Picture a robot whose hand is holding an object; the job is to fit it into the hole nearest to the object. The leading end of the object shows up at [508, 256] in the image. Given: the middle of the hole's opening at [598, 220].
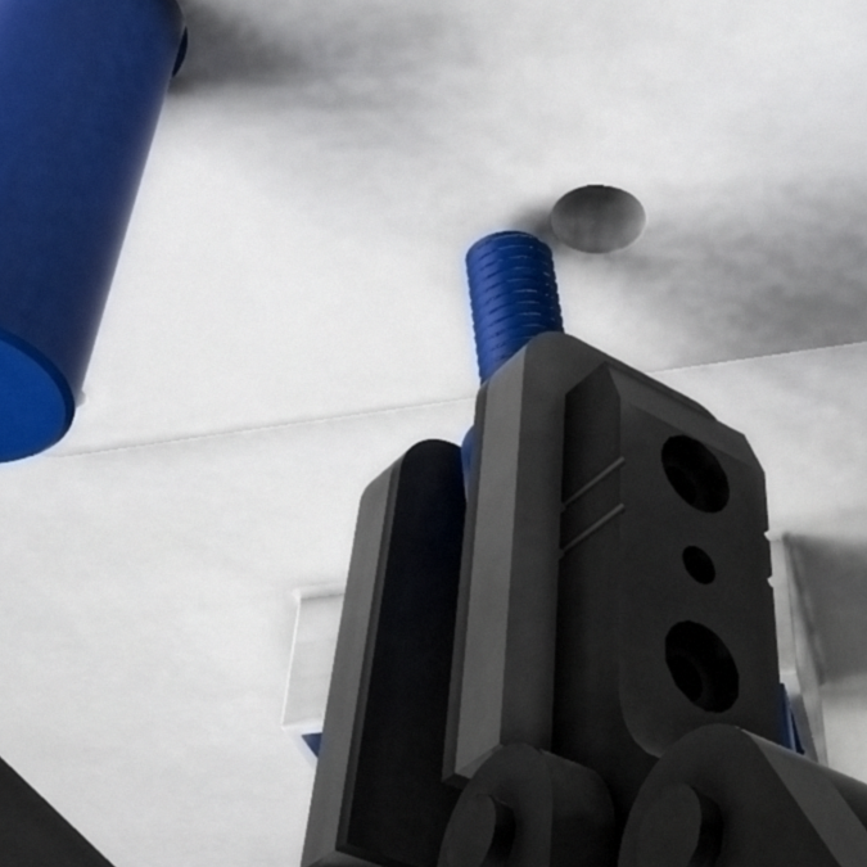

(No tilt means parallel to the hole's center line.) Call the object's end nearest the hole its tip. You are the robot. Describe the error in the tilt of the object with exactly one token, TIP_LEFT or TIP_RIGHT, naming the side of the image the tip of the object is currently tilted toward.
TIP_LEFT

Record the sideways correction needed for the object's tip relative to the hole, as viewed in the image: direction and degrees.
Right, 8°

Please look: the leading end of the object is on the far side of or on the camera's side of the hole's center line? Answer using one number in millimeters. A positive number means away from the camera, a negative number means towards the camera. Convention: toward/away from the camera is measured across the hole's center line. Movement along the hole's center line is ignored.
+0.3

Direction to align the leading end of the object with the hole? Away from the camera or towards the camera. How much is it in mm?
towards, 0.3 mm

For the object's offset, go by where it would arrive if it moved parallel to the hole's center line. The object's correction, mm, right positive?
8.4 mm

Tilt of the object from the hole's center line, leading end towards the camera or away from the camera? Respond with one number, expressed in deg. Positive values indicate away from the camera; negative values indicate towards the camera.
-7

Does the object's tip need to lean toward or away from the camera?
It needs to lean away from the camera.
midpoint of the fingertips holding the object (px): [544, 515]
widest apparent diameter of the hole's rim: 93 px
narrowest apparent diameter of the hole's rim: 67 px
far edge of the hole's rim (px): [596, 253]
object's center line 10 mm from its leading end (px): [520, 343]
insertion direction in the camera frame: [0.01, -0.73, 0.68]
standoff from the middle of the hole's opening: 4.7 mm
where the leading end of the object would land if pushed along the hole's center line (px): [510, 220]
